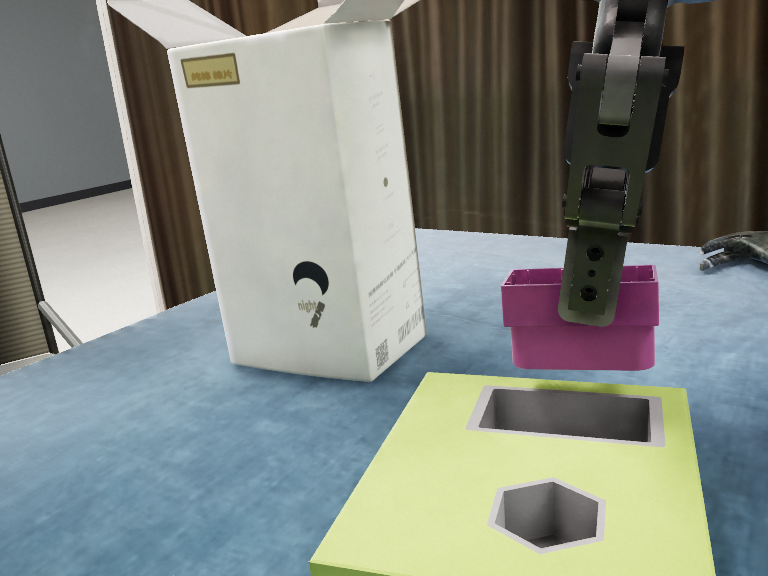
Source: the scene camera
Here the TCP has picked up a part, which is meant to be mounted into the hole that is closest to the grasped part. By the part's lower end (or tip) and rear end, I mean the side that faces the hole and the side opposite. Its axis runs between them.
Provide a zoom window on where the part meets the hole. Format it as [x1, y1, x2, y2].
[370, 190, 730, 550]
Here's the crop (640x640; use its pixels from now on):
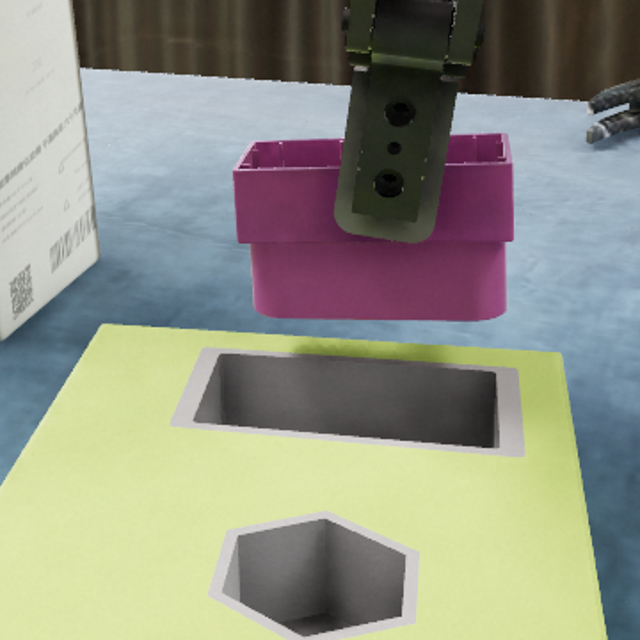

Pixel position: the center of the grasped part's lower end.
(377, 300)

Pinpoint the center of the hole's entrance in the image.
(346, 396)

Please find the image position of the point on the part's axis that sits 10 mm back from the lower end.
(376, 261)

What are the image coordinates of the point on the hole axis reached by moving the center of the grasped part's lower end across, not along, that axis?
(346, 327)

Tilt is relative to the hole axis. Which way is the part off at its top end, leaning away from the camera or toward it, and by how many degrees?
Away from the camera, 4°

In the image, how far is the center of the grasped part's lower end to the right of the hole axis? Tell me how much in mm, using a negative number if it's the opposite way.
7.3

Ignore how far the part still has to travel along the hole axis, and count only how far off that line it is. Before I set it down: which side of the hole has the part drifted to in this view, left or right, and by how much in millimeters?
Right, 7.3 millimeters

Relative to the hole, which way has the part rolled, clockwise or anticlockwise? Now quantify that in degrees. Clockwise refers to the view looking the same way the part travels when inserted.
0°

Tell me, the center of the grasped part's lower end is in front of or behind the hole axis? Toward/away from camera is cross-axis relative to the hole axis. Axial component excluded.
Behind

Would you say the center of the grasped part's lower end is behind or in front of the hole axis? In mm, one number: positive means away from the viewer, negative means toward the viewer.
16.3

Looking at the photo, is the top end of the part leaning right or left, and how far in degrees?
Left, 2°

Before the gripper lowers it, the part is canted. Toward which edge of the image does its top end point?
Left
